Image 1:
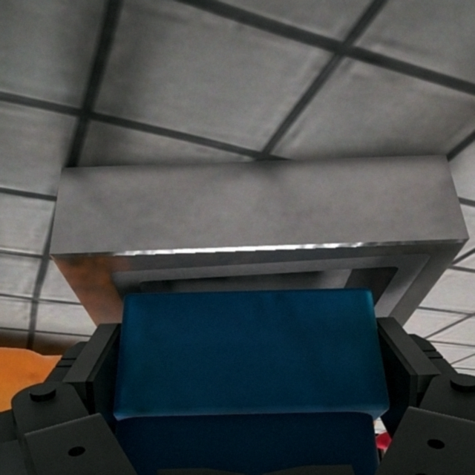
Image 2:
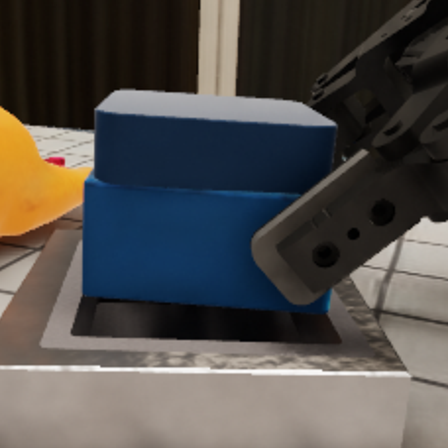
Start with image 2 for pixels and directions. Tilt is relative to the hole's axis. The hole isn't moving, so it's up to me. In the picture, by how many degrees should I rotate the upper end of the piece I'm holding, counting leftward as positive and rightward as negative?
2°
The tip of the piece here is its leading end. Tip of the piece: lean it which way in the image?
Right
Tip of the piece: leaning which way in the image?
Left
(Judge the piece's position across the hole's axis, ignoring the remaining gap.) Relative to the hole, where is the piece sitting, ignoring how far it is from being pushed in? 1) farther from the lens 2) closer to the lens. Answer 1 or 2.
1
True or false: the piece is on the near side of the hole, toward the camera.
False
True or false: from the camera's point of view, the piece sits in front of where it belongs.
False
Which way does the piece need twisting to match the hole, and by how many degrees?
Counterclockwise, 2°
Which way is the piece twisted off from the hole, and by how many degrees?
Clockwise, 2°
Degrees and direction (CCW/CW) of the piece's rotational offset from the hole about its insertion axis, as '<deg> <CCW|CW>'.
2 CW
